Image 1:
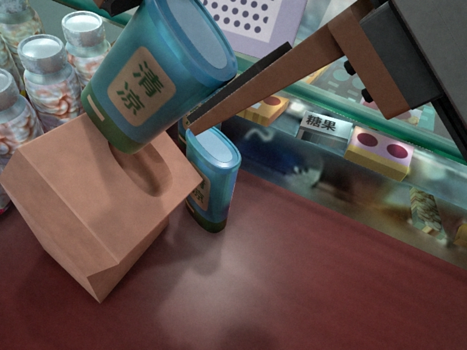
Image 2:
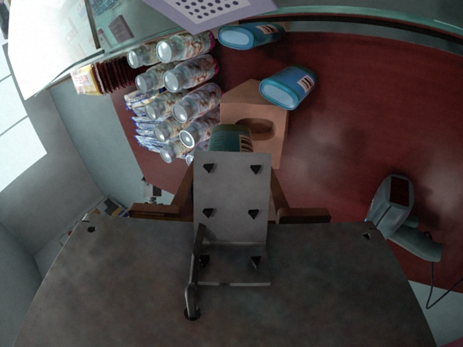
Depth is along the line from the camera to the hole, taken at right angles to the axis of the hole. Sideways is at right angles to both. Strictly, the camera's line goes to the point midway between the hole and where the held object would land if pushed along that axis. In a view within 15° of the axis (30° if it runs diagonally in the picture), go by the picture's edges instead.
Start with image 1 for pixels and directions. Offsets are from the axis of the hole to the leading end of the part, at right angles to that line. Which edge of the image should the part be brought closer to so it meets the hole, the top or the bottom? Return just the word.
bottom
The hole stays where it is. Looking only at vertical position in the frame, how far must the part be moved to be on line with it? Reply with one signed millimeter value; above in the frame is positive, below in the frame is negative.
-24 mm
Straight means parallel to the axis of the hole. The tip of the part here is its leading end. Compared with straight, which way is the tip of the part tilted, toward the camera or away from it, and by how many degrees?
Away from the camera, 5.1°
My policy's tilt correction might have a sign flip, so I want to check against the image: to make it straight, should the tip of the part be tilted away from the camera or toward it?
The tip should be tilted toward the camera.
